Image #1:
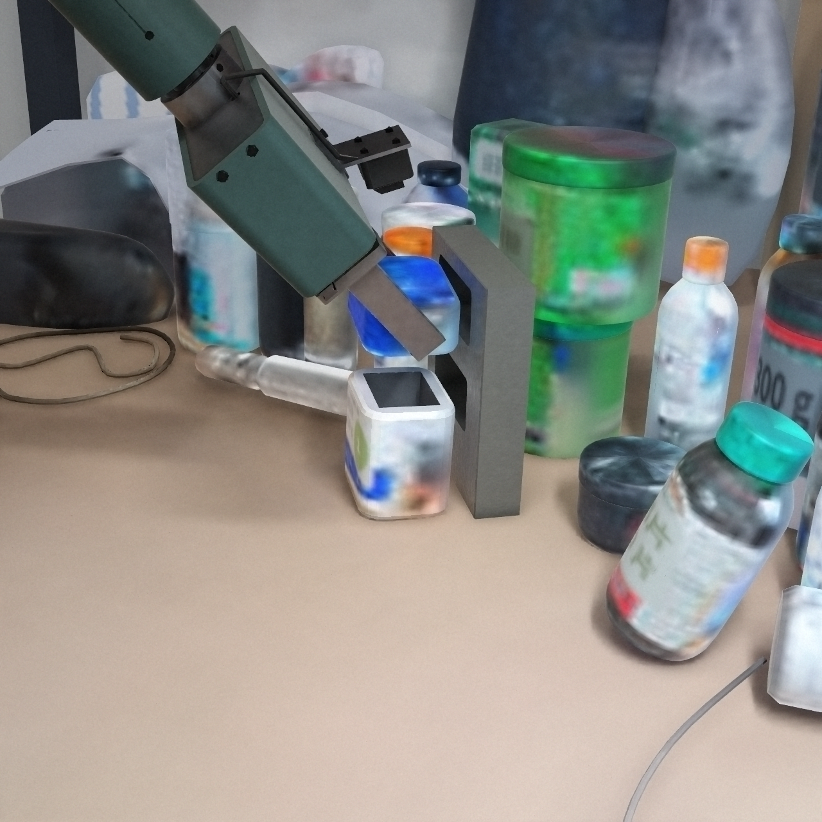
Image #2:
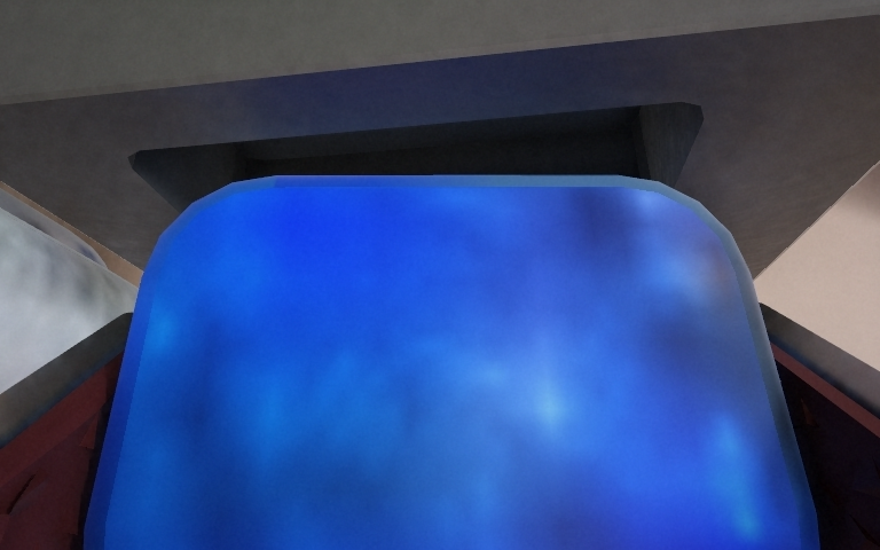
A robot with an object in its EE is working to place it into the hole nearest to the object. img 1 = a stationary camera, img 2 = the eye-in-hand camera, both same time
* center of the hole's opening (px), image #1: [453, 298]
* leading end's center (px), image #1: [449, 302]
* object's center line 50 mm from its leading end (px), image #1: [356, 308]
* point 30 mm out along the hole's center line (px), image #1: [398, 301]
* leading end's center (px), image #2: [444, 221]
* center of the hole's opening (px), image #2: [418, 198]
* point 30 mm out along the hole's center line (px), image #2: [417, 426]
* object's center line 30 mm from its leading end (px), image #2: [449, 457]
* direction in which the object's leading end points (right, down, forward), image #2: [-0.01, -0.93, 0.38]
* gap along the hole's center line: 3 mm
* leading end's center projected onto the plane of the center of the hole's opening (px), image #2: [444, 200]
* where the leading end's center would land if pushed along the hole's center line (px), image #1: [455, 302]
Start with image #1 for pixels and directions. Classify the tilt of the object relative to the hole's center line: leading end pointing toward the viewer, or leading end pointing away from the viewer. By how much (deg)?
0 degrees
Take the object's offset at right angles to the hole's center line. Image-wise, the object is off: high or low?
Low
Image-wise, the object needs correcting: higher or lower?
Higher
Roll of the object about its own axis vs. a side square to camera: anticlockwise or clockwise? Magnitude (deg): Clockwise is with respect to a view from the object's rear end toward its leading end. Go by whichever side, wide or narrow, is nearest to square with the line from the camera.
clockwise, 28 degrees
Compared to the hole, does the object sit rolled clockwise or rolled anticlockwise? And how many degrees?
clockwise, 8 degrees
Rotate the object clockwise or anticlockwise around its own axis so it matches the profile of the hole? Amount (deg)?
anticlockwise, 8 degrees
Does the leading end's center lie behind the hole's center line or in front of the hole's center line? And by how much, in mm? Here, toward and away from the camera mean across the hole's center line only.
in front, 3 mm
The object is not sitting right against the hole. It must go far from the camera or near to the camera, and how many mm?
Far from the camera, by 3 mm.
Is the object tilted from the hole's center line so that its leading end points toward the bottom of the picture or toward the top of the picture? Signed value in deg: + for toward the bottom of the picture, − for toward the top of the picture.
-1
